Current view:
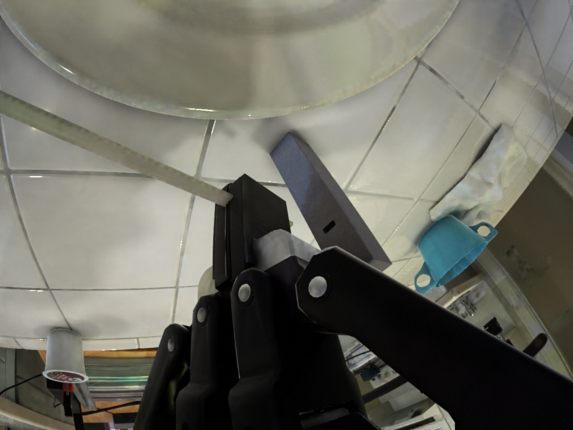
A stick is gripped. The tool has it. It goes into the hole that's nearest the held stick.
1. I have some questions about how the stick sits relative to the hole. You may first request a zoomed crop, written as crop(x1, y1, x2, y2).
crop(250, 190, 350, 290)
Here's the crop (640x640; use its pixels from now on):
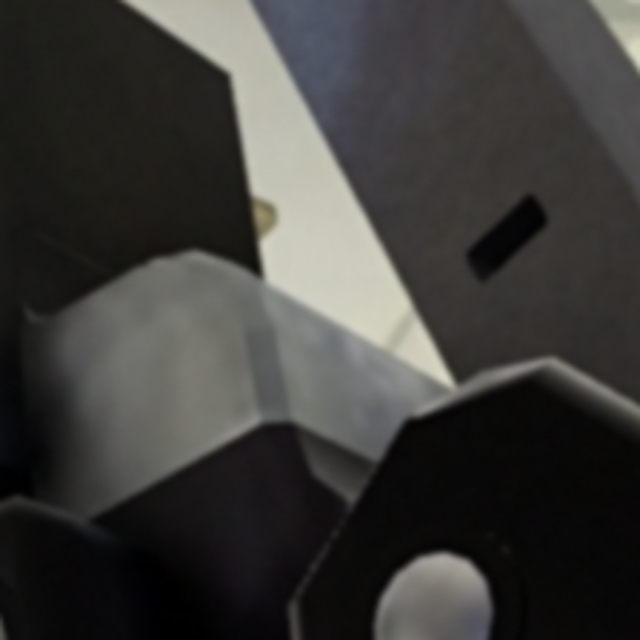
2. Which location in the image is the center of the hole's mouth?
(506, 238)
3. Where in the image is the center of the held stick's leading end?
(254, 235)
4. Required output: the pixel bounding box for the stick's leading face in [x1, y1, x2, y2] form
[223, 203, 284, 267]
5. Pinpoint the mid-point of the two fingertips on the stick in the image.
(6, 38)
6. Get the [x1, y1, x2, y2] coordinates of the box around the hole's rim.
[463, 190, 550, 286]
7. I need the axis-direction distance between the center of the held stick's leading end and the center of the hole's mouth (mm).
12.5
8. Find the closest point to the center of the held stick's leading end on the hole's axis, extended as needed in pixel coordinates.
(384, 194)
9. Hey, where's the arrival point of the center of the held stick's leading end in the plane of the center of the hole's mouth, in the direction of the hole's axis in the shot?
(379, 274)
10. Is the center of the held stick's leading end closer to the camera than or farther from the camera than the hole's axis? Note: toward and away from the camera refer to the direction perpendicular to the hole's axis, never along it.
farther
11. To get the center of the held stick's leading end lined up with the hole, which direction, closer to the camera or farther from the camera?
closer
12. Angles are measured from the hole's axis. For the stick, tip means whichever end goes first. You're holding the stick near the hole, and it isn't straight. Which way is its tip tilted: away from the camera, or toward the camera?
away
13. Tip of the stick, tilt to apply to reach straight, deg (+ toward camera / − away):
5°
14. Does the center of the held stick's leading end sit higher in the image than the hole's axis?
no
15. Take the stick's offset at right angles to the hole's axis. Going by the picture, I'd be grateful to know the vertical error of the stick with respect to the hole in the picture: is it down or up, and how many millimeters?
Down, 5.0 mm
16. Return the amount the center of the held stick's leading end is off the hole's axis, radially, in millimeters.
10.7
